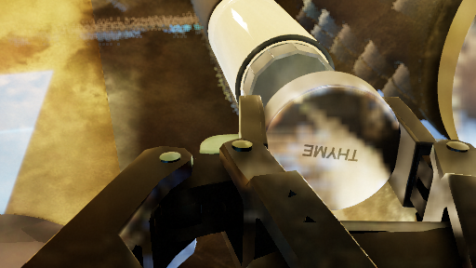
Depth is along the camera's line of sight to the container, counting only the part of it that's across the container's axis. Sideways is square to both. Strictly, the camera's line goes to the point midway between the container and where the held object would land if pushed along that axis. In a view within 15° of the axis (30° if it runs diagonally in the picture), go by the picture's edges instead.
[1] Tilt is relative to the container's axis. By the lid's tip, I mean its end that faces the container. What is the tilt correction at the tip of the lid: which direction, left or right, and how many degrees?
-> Left, 5°
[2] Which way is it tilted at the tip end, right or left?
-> right
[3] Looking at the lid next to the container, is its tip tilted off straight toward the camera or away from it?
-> Its tip is tilted off away from the camera.
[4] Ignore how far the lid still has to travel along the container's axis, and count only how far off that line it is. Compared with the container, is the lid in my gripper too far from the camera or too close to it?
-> It's too close to the camera.
